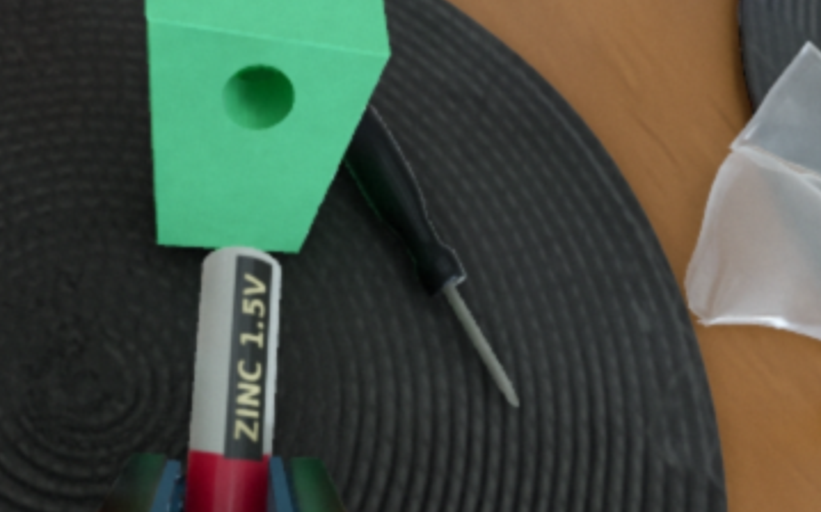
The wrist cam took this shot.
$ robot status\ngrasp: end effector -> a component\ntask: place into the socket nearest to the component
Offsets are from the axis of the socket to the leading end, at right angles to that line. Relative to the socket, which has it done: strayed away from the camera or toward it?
toward

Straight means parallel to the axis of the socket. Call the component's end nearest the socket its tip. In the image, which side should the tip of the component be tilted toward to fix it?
Left

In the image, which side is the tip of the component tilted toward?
Right

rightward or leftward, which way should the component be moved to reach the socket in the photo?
rightward

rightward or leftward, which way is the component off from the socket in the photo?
leftward

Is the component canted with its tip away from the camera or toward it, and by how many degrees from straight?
Tip toward the camera, 2°

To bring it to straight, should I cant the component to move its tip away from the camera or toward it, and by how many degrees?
Tip away from the camera, 2°
